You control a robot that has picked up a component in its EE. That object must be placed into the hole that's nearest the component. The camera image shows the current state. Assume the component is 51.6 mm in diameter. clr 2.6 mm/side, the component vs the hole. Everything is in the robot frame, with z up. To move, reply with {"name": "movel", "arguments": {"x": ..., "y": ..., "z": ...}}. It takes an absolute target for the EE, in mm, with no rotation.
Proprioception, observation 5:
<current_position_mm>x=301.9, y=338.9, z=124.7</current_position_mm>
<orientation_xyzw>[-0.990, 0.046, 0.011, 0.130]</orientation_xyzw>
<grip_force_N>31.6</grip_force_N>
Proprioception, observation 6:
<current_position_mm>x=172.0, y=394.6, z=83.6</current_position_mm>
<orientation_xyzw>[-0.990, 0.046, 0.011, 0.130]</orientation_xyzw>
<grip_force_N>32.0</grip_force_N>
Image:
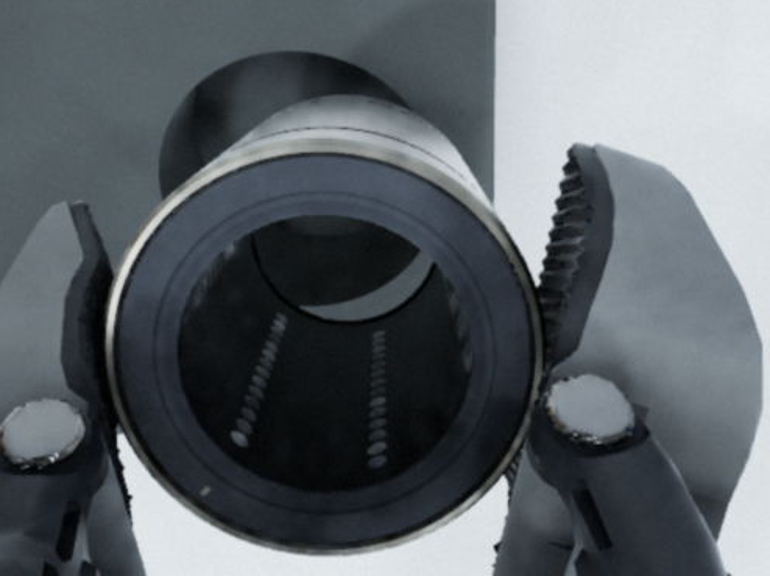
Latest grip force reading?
32.0 N
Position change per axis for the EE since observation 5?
x=-129.9, y=55.7, z=-41.1
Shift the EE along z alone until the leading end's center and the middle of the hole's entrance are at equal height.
{"name": "movel", "arguments": {"x": 172.0, "y": 394.6, "z": 70.1}}
